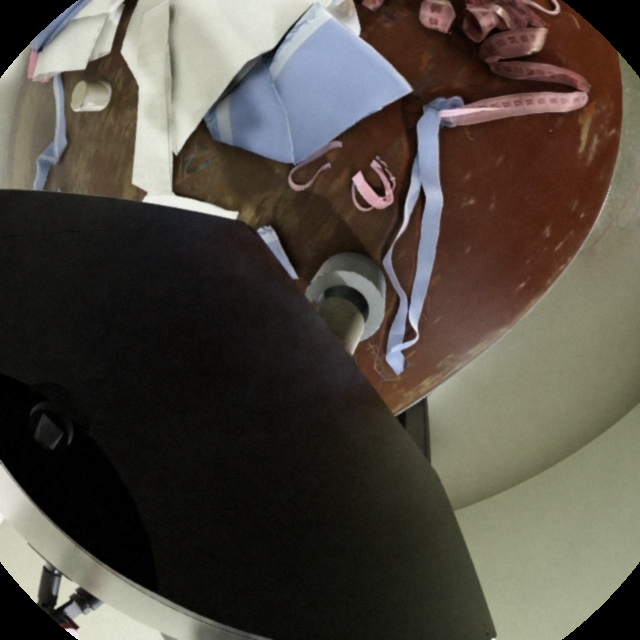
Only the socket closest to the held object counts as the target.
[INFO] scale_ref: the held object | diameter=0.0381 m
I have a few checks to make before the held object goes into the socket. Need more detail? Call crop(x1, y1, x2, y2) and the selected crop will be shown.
crop(260, 250, 380, 370)
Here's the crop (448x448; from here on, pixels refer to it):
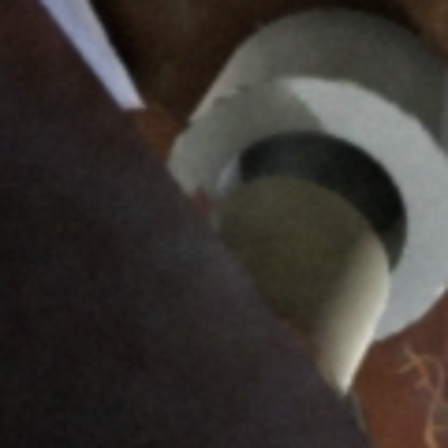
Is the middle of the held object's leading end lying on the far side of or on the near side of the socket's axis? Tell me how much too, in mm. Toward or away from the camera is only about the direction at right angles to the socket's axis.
far side, 5 mm
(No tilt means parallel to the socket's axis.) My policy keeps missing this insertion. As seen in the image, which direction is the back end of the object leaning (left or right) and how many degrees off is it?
Left, 7.9 degrees
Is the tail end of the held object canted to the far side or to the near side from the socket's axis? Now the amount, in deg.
far side, 2.0°
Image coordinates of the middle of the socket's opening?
[309, 222]
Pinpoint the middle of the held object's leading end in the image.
[294, 263]
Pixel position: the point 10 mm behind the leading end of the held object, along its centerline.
[277, 290]
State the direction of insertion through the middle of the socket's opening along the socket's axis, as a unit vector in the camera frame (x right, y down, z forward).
[0.23, -0.50, 0.84]
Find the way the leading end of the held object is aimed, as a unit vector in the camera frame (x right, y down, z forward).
[0.36, -0.48, 0.80]
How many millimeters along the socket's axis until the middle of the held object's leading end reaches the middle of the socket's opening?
9 mm
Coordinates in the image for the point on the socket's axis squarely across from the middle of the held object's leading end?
[302, 243]
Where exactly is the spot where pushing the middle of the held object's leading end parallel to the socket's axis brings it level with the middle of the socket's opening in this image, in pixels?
[301, 242]
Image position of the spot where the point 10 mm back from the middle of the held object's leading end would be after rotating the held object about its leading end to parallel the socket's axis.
[285, 291]
